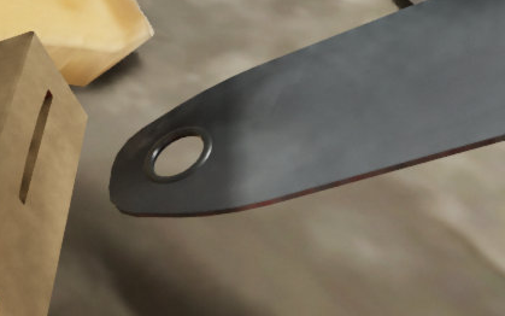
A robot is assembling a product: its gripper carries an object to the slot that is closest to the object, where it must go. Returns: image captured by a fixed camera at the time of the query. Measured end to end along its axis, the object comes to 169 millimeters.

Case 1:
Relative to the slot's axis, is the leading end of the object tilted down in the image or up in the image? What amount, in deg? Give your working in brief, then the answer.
Leading end at x=111, y=179
30 mm back along its center line: x=317, y=110
If it were straight, that would be at x=333, y=136
The difference has a component of 30.2 px up in the image
At about 8.33 px/mm, that's 30.2 / 8.33 = 3.6 mm
Its tail end leans asin(3.6 / 30) = 7° that way, so its leading end points down in the image
=> Down, 7°

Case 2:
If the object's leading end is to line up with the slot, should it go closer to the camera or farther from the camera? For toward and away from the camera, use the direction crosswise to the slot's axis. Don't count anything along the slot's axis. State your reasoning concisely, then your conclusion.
Leading end at x=111, y=179, slot at x=36, y=141
Gap along the axis ≈ 5.3 mm
Pushed straight in, it lands at x=78, y=185
Its miss has a component of 30.2 px farther from the camera
Scale that way ≈ 2.97 px/mm
Offset = 30.2 / 2.97 = 10.2 mm
=> Closer

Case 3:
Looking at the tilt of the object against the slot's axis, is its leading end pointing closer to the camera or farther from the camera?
Farther

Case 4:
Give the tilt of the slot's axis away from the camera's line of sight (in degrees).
63°
